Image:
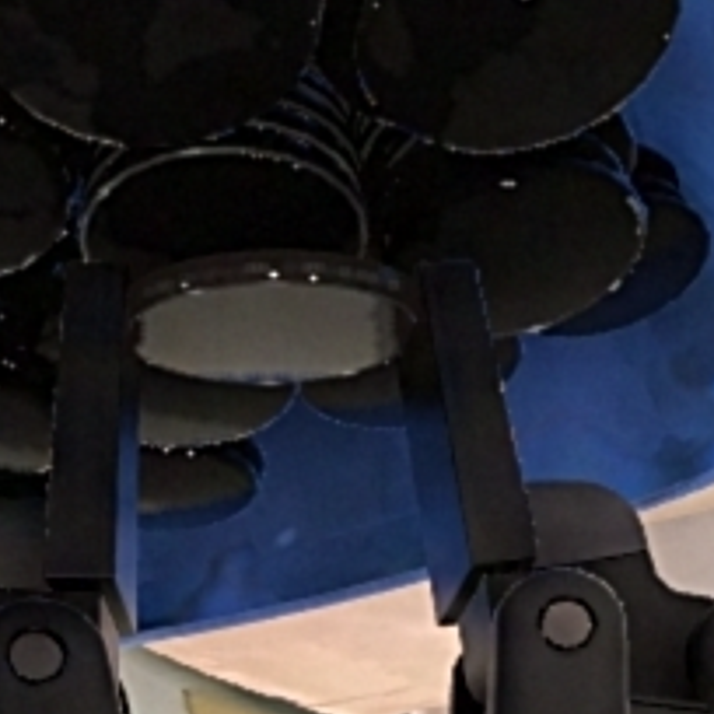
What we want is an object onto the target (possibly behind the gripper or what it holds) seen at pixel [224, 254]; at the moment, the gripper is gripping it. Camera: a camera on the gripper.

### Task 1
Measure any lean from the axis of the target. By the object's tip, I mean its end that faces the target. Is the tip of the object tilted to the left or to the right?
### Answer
The tip is tilted to the right.
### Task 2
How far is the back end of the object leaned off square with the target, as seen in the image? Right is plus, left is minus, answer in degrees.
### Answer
-2°
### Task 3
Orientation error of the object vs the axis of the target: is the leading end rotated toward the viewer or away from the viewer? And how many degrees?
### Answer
toward, 13°
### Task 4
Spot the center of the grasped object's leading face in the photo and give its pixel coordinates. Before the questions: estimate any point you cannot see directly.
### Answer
[271, 313]
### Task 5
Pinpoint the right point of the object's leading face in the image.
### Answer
[426, 307]
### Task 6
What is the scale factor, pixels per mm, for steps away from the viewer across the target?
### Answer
4.9
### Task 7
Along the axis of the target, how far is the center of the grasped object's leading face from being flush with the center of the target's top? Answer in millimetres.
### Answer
10 mm
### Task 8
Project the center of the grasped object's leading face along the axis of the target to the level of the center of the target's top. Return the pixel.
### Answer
[267, 250]
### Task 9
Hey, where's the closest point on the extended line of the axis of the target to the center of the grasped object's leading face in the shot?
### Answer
[227, 317]
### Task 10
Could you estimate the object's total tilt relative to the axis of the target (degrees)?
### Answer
13°
